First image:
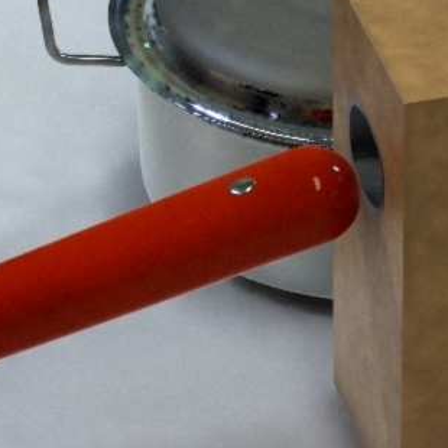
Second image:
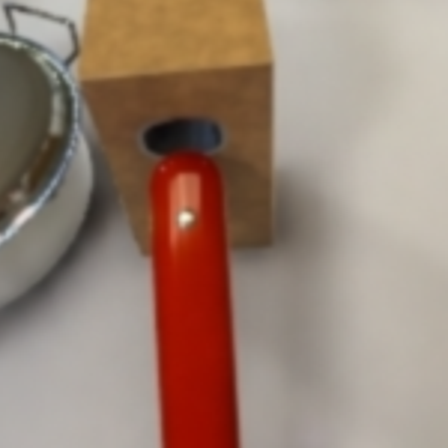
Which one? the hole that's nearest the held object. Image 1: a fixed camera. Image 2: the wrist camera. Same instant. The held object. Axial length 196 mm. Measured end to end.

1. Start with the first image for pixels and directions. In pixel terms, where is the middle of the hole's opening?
(365, 156)
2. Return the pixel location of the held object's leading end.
(357, 177)
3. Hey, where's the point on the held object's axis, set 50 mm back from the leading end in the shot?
(70, 286)
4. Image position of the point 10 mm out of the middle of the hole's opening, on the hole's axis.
(305, 165)
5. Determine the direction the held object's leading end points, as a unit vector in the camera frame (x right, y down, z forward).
[0.93, -0.35, 0.03]
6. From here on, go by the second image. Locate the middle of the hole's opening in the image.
(182, 138)
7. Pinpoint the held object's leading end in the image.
(185, 152)
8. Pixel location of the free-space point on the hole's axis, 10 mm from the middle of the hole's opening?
(183, 173)
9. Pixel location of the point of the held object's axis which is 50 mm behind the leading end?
(198, 377)
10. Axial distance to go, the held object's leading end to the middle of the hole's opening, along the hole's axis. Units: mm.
1.4 mm
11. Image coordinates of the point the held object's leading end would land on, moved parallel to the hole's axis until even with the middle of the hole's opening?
(184, 147)
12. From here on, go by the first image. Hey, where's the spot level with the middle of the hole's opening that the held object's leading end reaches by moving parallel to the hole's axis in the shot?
(365, 175)
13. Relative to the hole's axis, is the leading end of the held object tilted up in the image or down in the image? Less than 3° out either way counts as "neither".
Up
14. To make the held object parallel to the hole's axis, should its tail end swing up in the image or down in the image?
Up
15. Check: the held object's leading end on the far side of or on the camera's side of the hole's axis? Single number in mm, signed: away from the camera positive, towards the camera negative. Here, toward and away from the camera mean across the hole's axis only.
2.0
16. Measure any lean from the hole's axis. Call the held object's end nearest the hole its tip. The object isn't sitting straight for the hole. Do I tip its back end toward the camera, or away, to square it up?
Toward
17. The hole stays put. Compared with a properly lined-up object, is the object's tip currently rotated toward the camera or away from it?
The tip is rotated 8.0° toward the camera.
